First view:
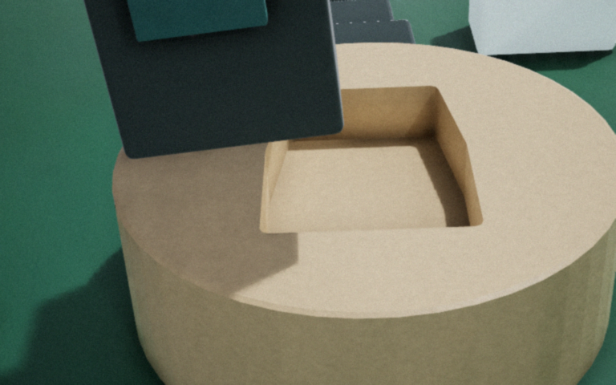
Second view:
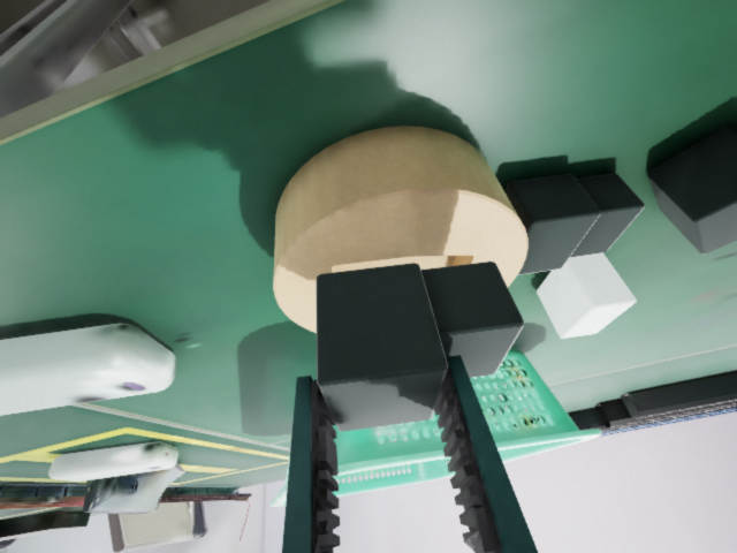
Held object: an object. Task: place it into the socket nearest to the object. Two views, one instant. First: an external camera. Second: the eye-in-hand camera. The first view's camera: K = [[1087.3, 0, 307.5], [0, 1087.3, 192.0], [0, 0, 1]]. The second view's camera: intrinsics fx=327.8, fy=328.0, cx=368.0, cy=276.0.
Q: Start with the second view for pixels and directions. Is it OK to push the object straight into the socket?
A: No. Tilt the object's back end 5° further from the camera, pivoting on its leading end. Move the object 29.5 mm further from the camera. Then slide it straight in.
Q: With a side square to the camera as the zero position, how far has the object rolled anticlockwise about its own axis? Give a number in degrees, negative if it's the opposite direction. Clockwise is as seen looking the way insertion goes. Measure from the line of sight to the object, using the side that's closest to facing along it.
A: -9
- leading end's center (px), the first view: [238, 76]
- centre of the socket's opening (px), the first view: [366, 151]
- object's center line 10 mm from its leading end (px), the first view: [231, 37]
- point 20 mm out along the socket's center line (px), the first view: [364, 79]
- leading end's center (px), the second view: [405, 301]
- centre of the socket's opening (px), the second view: [401, 288]
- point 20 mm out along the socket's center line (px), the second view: [409, 323]
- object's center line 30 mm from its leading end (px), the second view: [422, 375]
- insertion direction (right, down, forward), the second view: [-0.14, -0.81, 0.57]
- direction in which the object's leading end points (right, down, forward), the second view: [-0.11, -0.76, 0.64]
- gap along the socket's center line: 24.8 mm
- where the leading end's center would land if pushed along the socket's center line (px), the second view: [393, 252]
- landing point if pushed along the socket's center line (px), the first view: [247, 167]
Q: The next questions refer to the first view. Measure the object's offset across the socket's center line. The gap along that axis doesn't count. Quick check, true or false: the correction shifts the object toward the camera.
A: False
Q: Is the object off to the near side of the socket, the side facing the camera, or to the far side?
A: near
